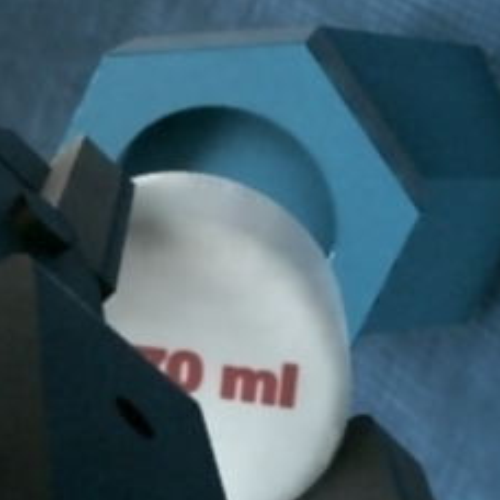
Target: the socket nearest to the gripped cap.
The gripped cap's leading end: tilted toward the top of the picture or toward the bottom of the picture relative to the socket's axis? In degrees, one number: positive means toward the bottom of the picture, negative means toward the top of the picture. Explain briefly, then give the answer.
Leading end at [187, 318]
10 mm back along its center line: [181, 358]
If it were straight, that would be at [172, 346]
The difference has a component of 12.3 px toward the bottom of the picture
At about 10.08 px/mm, that's 12.3 / 10.08 = 1.2 mm
Its tail end leans asin(1.2 / 10) = 7° that way, so its leading end points toward the top of the picture
Answer: -7
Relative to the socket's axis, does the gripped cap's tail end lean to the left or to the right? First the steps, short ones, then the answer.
Leading end at [187, 318]
10 mm back along its center line: [181, 358]
If it were straight, that would be at [172, 346]
The difference has a component of 9.2 px to the right
At about 10.25 px/mm, that's 9.2 / 10.25 = 0.9 mm
Its tail end leans asin(0.9 / 10) = 5° that way, so its leading end points to the left
Answer: Right
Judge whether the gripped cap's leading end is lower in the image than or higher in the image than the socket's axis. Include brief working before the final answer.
Leading end at [187, 318], socket at [217, 222]
Gap along the axis ≈ 65.8 mm
Pushed straight in, it lands at [253, 196]
Its miss has a component of 27.1 px toward the top of the picture
Scale that way ≈ 6.71 px/mm
Offset = 27.1 / 6.71 = 4.0 mm
Answer: Higher
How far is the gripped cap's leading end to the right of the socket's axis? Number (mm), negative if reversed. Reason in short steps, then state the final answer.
Leading end at [187, 318], socket at [217, 222]
Gap along the axis ≈ 65.8 mm
Pushed straight in, it lands at [253, 196]
Its miss has a component of 36.0 px to the right
Scale that way ≈ 6.8 px/mm
Offset = 36.0 / 6.8 = 5.3 mm
Answer: +5.3
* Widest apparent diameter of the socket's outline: 239 px
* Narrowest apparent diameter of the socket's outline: 227 px
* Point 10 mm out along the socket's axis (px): [208, 237]
